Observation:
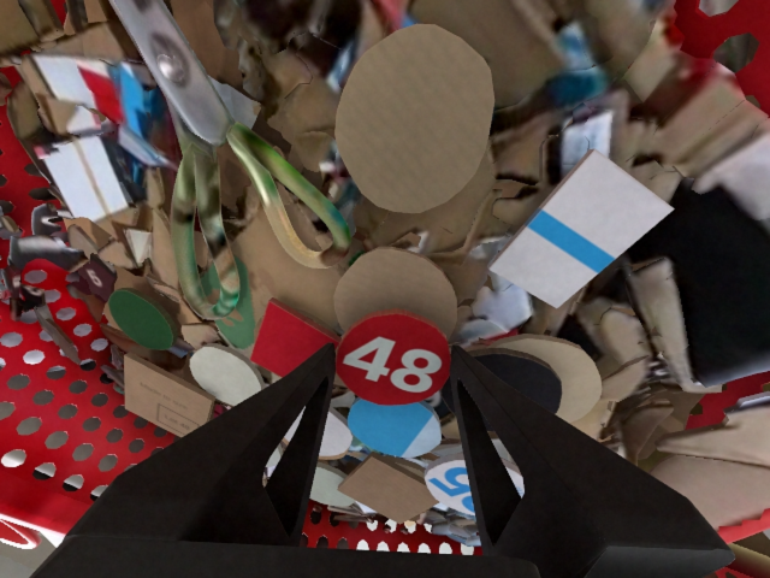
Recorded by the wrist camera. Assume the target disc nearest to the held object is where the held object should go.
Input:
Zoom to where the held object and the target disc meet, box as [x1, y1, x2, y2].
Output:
[220, 230, 500, 510]
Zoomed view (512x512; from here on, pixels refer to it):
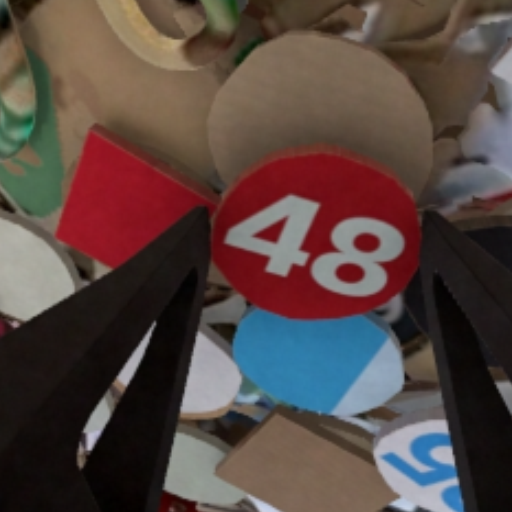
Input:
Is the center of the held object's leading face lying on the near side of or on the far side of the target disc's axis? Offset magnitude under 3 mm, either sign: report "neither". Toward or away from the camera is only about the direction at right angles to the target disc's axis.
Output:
Far side
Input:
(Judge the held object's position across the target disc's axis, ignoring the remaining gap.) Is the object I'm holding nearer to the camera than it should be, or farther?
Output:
It's farther than it should be.
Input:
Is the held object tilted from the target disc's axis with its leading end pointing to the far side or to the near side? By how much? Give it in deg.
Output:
Far side, 2 degrees
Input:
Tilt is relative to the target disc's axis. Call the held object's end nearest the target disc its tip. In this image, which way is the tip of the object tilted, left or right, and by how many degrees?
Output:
Left, 9 degrees
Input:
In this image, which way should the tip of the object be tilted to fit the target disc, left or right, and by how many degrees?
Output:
Right, 9 degrees
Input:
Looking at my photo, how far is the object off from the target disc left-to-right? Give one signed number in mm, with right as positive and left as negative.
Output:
+4.8 mm
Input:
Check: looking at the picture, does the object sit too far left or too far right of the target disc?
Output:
Too far right
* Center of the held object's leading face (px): [314, 235]
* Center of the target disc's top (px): [318, 148]
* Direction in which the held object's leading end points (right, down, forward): [0.03, -0.44, 0.90]
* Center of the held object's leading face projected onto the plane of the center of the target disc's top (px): [318, 216]
